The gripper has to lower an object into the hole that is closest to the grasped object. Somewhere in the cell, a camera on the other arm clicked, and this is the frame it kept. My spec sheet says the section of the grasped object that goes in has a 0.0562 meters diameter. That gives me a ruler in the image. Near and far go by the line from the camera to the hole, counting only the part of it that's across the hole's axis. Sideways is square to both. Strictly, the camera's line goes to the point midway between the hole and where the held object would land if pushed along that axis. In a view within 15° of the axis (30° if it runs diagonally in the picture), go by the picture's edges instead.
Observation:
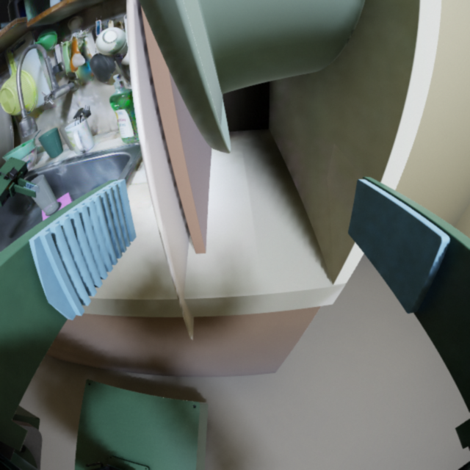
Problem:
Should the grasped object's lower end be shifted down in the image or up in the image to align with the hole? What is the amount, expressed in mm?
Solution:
Hard to tell from this view: probably between 5.0 mm up and 9.0 mm down. I'd look again from closer, or from another side.
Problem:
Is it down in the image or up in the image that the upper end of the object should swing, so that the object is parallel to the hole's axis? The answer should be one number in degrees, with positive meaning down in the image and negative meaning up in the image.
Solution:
-2
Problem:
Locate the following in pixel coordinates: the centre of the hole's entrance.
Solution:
(53, 208)
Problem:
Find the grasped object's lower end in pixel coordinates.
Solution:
(52, 209)
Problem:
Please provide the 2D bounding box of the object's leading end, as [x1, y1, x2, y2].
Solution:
[46, 203, 58, 215]
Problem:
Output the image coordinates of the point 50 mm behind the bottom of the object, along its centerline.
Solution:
(44, 197)
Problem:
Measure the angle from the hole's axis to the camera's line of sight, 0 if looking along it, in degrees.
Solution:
65°
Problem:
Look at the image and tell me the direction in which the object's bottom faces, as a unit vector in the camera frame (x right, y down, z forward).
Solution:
[0.08, 0.66, 0.75]
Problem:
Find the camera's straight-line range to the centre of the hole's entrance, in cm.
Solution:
81.9 cm
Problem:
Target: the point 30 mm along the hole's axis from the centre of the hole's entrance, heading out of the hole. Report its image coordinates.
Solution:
(49, 201)
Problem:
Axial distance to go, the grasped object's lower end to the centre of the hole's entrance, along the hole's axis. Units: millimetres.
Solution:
Unclear from this far: about 0 to 41 mm. A closer look would settle it.
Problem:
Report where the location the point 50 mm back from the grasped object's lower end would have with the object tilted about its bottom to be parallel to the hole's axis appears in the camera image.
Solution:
(45, 197)
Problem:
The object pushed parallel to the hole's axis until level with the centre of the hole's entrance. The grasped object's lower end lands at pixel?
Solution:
(53, 210)
